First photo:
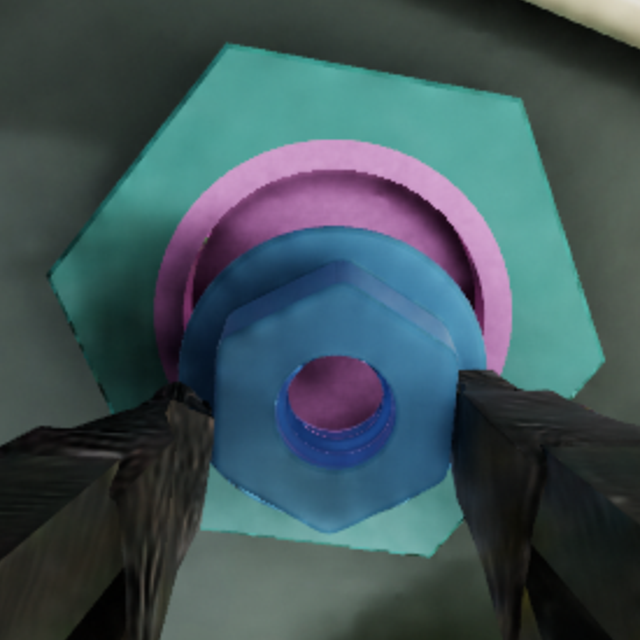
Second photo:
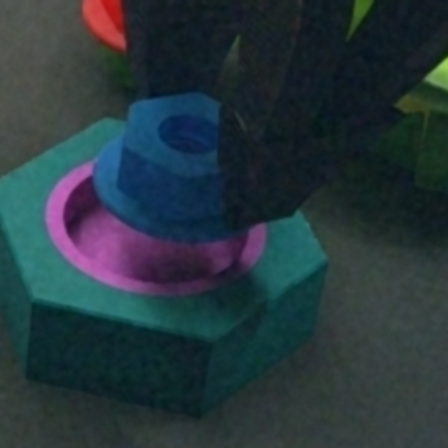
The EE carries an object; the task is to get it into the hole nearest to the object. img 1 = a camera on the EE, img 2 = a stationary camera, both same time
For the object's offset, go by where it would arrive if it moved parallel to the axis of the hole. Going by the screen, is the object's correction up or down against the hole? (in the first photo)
The correction is up on the screen.

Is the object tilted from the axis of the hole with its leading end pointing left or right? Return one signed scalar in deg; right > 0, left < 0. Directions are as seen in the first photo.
-0.1
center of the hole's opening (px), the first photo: (335, 320)
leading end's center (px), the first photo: (335, 374)
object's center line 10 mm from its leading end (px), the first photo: (335, 403)
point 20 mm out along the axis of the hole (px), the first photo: (337, 367)
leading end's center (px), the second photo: (181, 187)
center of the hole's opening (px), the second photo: (156, 221)
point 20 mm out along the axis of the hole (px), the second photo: (167, 138)
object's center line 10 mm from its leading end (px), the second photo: (188, 146)
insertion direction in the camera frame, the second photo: [-0.09, 0.74, 0.67]
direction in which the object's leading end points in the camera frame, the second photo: [-0.11, 0.74, 0.66]
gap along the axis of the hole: 7 mm
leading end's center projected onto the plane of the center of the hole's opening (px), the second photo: (177, 216)
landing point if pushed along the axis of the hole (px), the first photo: (334, 357)
